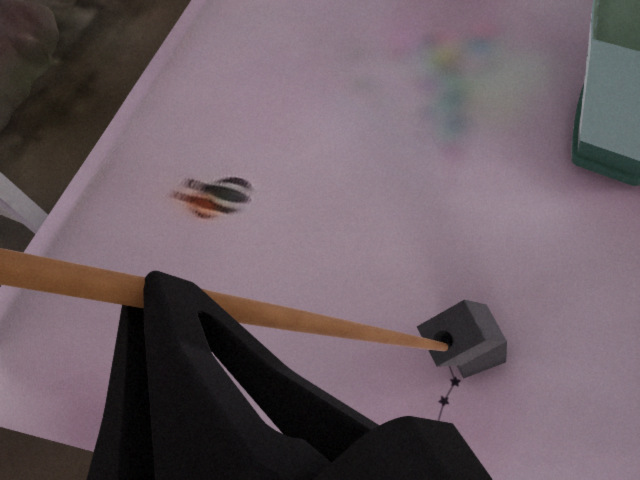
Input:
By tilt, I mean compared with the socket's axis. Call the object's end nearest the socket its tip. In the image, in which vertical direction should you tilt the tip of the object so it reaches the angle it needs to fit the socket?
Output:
Up
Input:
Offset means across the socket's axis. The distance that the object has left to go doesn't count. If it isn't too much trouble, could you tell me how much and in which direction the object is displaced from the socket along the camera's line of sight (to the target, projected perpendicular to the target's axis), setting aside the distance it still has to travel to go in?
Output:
5.6 mm toward the camera
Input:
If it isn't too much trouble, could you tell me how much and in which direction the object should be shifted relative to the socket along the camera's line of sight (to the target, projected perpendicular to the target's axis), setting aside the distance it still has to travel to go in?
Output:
5.6 mm away from the camera
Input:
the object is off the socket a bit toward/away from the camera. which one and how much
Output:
toward, 5.6 mm
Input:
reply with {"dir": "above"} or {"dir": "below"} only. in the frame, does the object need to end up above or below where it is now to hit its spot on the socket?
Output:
{"dir": "above"}
